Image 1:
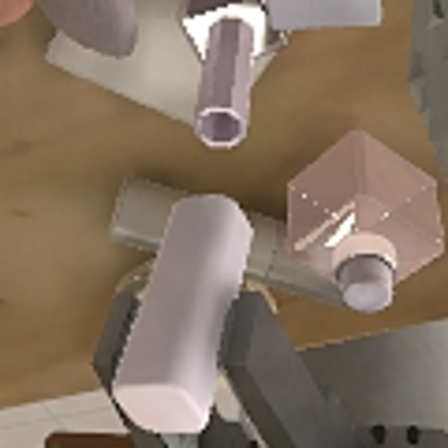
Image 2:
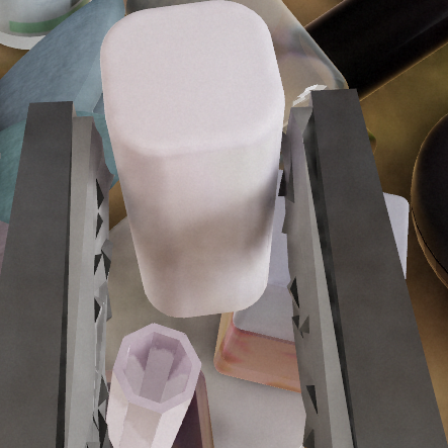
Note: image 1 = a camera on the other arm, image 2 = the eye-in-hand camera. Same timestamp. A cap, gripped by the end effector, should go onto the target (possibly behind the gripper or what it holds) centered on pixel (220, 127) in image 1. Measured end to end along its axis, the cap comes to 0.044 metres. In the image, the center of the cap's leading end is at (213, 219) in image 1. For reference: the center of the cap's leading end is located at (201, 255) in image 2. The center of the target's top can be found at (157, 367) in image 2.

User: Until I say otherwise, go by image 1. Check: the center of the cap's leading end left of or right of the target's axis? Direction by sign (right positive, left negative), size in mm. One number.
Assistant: +1.1

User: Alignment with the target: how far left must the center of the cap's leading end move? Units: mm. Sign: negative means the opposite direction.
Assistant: +1.1

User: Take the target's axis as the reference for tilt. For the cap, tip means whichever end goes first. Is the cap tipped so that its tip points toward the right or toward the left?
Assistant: Its tip points toward the right.

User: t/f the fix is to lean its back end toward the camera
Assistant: true

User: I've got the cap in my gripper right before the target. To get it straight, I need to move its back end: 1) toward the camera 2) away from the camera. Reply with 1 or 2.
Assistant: 1

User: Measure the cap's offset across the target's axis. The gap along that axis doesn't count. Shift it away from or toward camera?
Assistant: Away

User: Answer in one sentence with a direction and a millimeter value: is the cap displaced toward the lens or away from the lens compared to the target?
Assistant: It is displaced 5.2 mm toward the lens.
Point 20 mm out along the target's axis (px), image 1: (212, 185)
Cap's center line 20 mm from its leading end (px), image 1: (190, 298)
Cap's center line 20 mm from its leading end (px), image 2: (197, 186)
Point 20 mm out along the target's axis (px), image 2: (168, 325)
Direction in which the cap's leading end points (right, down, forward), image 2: [0.09, 0.56, 0.82]
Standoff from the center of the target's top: 35.0 mm
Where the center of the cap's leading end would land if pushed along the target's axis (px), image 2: (176, 340)
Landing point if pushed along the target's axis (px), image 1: (226, 113)

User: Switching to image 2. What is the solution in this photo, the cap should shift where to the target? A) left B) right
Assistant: A

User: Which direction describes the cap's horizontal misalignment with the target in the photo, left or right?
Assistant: Right

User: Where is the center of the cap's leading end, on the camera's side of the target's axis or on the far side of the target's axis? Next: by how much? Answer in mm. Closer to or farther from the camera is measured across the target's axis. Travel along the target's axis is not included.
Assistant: 5.1 mm to the far side

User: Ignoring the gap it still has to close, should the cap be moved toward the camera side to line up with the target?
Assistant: Yes
